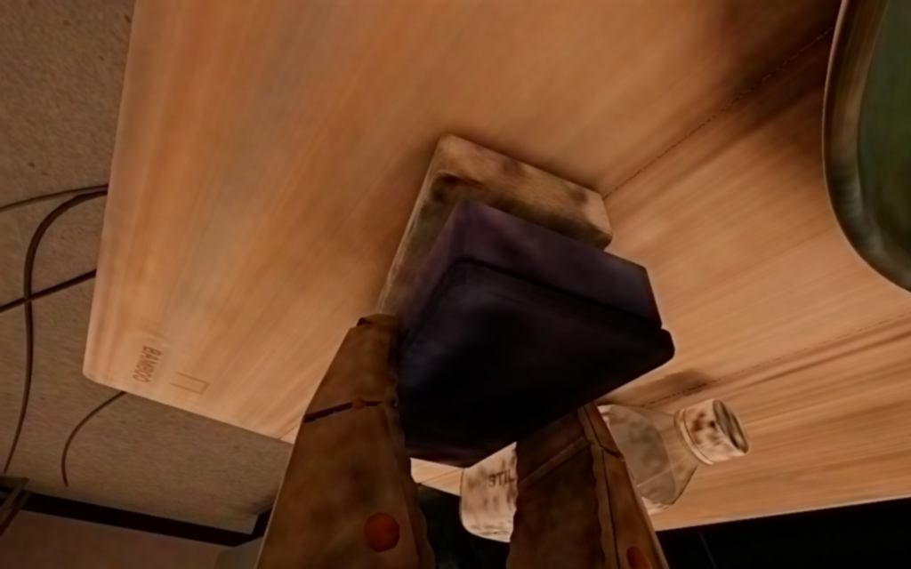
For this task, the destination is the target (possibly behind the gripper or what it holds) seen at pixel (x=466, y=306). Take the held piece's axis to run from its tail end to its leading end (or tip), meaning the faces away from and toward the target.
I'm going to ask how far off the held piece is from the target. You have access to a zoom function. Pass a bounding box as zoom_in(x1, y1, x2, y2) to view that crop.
zoom_in(310, 0, 810, 500)
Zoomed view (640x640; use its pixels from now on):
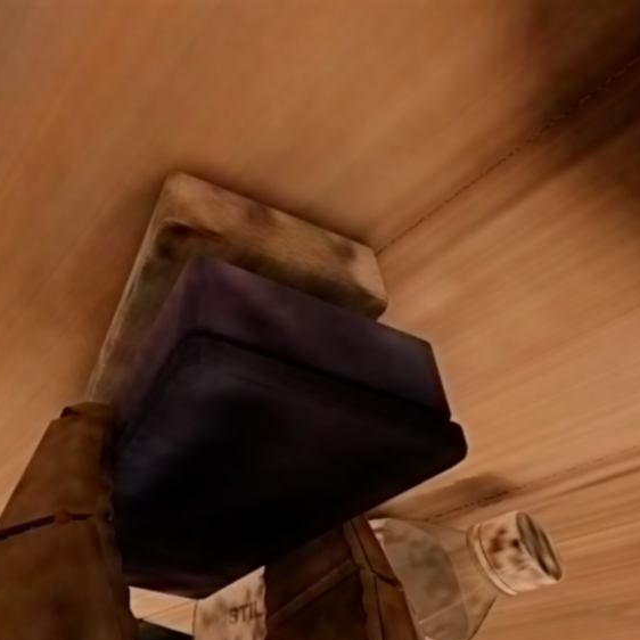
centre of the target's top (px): (201, 392)
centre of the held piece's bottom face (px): (200, 434)
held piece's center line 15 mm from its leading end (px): (197, 480)
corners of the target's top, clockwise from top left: (161, 214), (398, 304), (223, 491), (67, 451)
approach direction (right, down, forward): [0.07, -0.74, 0.67]
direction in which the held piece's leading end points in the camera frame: [0.08, -0.78, 0.63]
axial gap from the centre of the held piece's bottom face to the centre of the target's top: 12.6 mm
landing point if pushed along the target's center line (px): (202, 401)
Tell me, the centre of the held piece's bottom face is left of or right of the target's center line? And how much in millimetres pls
0.7 mm right
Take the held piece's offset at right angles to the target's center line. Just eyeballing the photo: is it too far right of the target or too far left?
It's too far right.
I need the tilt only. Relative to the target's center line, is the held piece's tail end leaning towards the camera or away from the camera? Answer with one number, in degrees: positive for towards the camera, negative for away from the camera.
-4
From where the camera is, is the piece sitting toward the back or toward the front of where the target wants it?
back
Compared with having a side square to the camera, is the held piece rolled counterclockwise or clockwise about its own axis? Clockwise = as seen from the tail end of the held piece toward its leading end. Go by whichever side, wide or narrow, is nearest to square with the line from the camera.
clockwise
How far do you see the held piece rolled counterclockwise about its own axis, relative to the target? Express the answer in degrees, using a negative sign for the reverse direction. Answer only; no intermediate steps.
-2
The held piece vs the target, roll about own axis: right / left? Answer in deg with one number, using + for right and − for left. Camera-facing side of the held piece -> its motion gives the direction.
2
